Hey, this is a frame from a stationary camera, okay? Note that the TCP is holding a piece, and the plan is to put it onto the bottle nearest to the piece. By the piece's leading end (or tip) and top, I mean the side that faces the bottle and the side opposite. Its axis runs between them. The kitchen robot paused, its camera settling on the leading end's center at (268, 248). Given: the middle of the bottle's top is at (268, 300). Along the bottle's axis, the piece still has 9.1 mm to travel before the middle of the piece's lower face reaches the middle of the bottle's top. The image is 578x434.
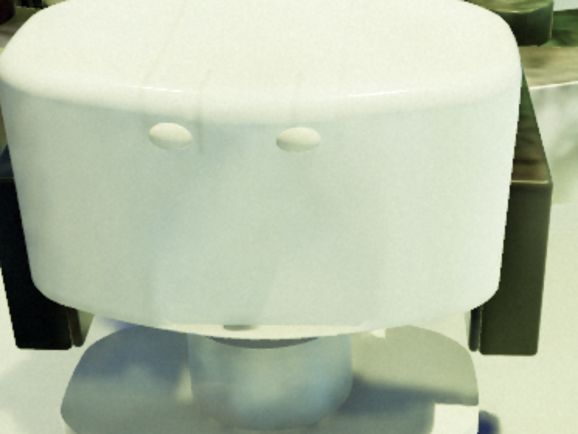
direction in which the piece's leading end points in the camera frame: [0.01, 0.88, 0.48]
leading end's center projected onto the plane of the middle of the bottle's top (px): (271, 323)

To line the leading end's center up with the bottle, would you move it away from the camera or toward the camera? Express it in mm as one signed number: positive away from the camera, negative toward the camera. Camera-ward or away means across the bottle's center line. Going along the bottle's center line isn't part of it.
4

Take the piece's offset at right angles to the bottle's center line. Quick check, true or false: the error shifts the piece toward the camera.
True

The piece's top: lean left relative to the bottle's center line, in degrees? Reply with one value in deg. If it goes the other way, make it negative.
0

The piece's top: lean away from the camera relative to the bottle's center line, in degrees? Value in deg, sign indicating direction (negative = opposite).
-3
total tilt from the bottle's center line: 3 degrees
